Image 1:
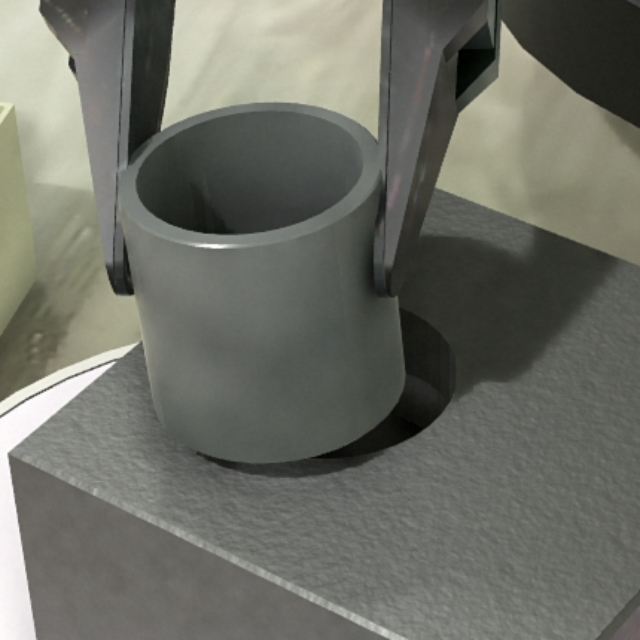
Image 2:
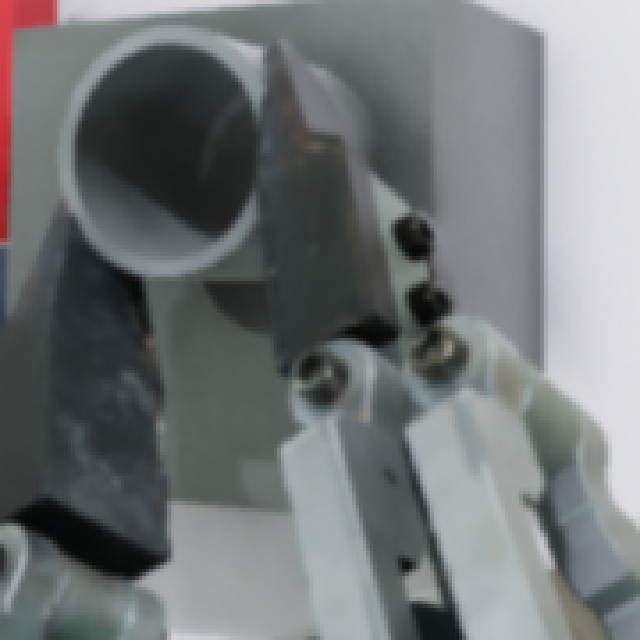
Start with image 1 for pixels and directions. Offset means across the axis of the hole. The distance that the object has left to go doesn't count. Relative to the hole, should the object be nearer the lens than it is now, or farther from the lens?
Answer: Farther

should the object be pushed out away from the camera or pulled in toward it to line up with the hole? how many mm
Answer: pushed out away from the camera, 5.5 mm

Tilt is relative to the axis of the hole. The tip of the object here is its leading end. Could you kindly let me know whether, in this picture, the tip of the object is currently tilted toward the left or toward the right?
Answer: The tip is tilted toward the right.

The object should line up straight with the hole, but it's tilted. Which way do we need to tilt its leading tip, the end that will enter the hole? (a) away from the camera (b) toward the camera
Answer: a

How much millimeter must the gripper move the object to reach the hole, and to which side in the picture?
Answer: 6.8 mm to the right

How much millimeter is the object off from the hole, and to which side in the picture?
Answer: 6.8 mm to the left
